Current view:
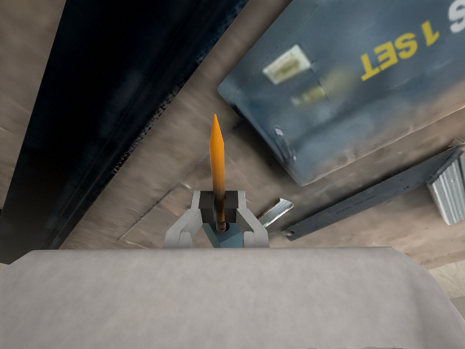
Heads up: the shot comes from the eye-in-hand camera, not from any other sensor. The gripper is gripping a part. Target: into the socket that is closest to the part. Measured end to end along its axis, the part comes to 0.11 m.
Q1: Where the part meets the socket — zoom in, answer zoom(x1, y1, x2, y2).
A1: zoom(160, 170, 260, 270)
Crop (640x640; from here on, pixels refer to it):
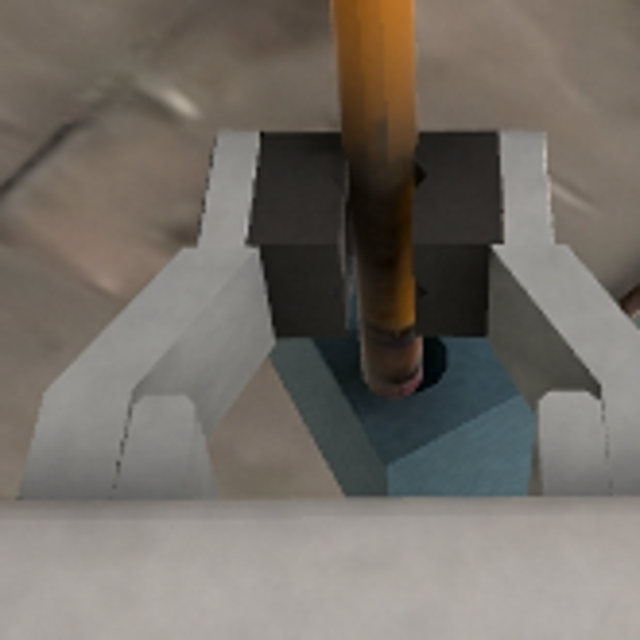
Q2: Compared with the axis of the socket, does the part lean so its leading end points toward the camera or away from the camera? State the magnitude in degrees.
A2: Away, 4°
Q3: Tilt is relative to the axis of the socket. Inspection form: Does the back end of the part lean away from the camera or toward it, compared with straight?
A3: The back end leans 4° toward the camera.
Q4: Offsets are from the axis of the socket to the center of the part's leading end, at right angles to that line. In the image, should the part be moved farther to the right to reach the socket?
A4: Yes
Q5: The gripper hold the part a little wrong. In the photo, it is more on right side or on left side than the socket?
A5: Left side
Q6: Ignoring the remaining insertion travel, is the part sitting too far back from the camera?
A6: No.
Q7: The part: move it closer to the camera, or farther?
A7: Farther
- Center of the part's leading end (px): (393, 378)
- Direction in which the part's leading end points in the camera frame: [-0.01, 0.71, 0.70]
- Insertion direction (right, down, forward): [0.00, 0.75, 0.66]
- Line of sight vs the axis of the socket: 34°
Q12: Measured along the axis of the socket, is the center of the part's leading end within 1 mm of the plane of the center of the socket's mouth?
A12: Yes
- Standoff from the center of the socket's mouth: 1 mm
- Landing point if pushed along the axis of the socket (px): (393, 380)
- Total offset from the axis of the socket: 4 mm
